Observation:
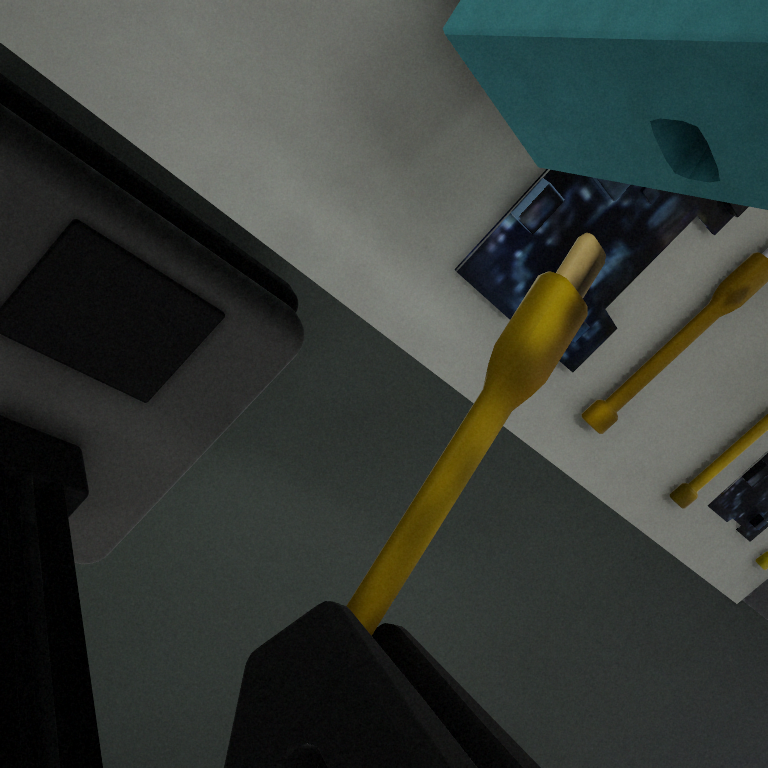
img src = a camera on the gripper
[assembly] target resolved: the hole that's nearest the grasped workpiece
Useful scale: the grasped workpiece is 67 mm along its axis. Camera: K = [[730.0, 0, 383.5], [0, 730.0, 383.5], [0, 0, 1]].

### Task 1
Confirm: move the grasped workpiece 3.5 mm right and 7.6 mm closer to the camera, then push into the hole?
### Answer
Yes. It's already straight, so go ahead.
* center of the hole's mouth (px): (685, 151)
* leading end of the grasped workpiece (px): (595, 244)
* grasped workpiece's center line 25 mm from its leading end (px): (493, 406)
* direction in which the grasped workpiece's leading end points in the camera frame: [0.54, -0.84, 0.06]
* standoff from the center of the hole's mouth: 12.3 mm
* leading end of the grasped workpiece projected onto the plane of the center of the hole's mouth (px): (644, 164)
